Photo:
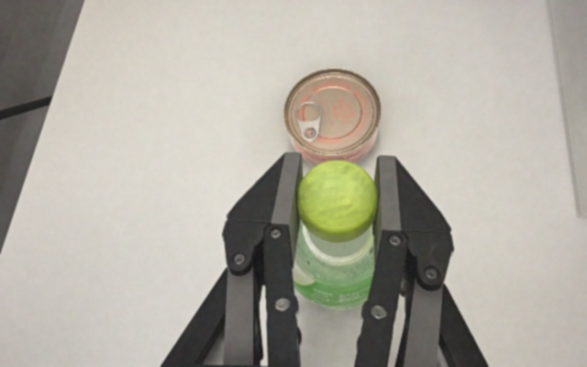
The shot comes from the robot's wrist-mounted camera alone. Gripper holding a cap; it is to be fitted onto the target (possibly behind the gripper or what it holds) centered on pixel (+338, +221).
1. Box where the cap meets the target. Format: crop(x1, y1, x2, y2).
crop(260, 110, 420, 270)
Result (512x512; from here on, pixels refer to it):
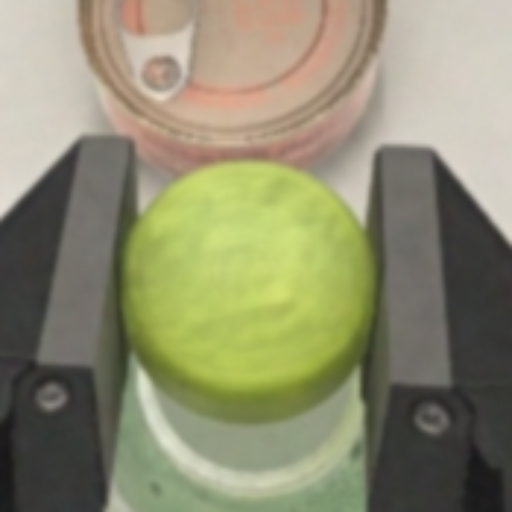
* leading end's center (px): [247, 304]
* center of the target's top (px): [251, 356]
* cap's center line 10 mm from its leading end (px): [246, 275]
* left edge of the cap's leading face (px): [124, 308]

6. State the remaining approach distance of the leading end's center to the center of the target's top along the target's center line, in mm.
Unclear when looking along the axis: roughly 0 to 7 mm. A look from the side would settle it.
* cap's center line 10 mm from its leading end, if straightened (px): [246, 282]
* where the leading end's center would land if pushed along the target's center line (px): [247, 308]

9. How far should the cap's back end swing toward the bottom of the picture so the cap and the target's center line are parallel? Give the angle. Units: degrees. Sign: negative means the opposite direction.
+5

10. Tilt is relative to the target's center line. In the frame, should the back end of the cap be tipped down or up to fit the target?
down

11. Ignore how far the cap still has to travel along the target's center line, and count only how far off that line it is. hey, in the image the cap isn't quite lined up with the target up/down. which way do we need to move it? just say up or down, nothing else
down

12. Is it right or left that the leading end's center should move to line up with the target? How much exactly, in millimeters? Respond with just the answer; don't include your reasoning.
0 mm
